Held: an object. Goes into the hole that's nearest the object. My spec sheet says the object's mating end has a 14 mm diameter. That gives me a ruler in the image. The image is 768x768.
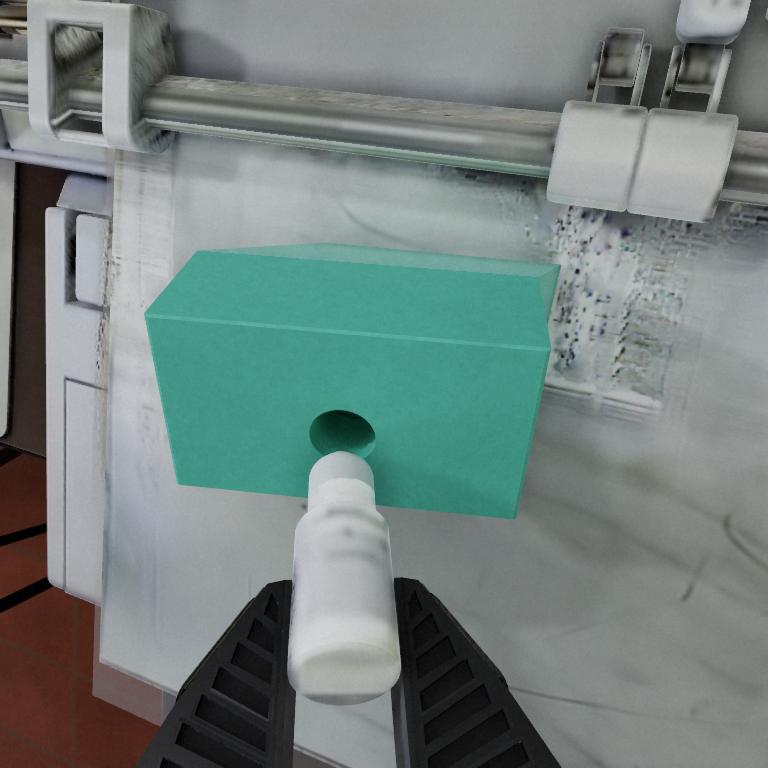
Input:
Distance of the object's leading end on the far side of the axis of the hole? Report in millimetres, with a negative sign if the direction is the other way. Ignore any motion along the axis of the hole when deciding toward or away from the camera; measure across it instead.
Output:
4.4
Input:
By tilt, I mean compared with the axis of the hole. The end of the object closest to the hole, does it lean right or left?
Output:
It leans left.
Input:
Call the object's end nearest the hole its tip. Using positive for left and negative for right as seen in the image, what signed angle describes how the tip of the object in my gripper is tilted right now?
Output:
10°
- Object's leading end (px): (341, 460)
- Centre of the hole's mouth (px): (342, 437)
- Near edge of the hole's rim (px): (348, 411)
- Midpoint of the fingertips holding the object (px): (343, 615)
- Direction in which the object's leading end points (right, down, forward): [-0.06, -0.58, 0.81]
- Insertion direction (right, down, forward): [0.11, -0.56, 0.82]
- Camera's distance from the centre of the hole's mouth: 15.1 cm
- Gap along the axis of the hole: 3.0 mm
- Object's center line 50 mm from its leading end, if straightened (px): (291, 662)
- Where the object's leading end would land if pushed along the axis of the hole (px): (343, 452)
